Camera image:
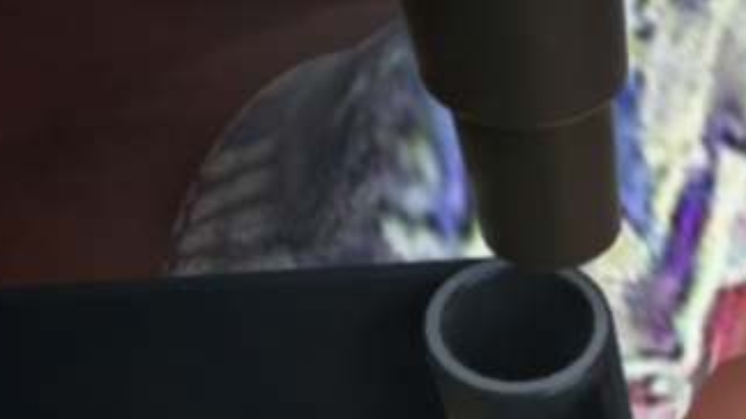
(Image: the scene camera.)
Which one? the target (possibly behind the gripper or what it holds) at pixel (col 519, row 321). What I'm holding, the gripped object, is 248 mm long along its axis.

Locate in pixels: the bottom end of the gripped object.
(552, 226)
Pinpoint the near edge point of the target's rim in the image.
(523, 379)
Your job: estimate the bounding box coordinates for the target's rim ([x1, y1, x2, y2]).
[443, 268, 591, 379]
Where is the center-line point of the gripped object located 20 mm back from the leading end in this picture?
(521, 37)
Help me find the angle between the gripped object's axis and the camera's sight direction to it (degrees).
49.2°
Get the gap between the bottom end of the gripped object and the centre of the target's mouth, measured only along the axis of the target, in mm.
5.7 mm
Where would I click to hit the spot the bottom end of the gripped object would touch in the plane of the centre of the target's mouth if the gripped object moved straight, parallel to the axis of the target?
(555, 266)
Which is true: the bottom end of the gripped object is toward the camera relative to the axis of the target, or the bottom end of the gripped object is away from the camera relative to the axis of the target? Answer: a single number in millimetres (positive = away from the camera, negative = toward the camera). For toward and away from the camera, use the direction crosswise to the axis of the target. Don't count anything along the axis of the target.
7.0
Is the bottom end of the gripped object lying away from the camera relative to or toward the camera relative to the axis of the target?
Away
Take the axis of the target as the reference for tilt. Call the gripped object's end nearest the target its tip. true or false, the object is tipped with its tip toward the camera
true
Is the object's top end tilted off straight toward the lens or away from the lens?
Away from the lens, 4.7 degrees.
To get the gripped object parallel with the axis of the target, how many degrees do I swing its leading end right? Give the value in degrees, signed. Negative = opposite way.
-4.1
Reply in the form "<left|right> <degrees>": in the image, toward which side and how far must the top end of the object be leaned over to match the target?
right 4.1
